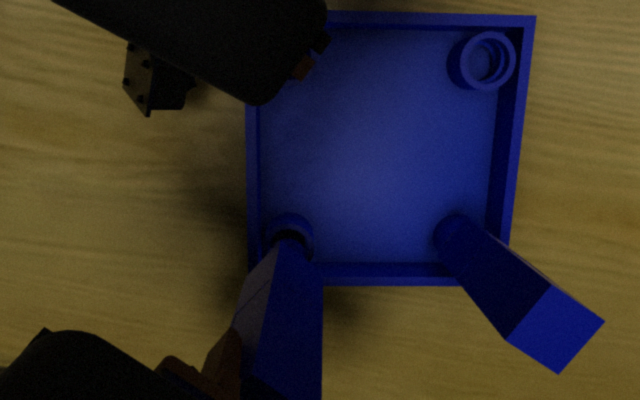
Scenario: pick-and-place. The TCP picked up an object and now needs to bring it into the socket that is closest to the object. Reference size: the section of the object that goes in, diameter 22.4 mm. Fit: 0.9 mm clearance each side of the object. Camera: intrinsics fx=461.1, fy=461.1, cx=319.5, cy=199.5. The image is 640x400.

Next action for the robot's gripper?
Tilt the object's back end 2° right and 7° to the near side, pivoting on its leading end. Then push it straight in.
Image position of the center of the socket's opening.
(288, 248)
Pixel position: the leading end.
(288, 253)
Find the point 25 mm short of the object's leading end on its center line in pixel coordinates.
(284, 275)
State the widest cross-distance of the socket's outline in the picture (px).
41
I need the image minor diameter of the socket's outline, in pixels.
38
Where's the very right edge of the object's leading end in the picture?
(305, 255)
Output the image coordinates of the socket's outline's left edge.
(267, 246)
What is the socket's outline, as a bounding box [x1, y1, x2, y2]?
[267, 229, 308, 267]
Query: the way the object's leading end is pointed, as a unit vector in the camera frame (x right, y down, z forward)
[0.01, -0.35, 0.94]
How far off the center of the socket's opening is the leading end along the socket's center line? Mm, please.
10.0 mm
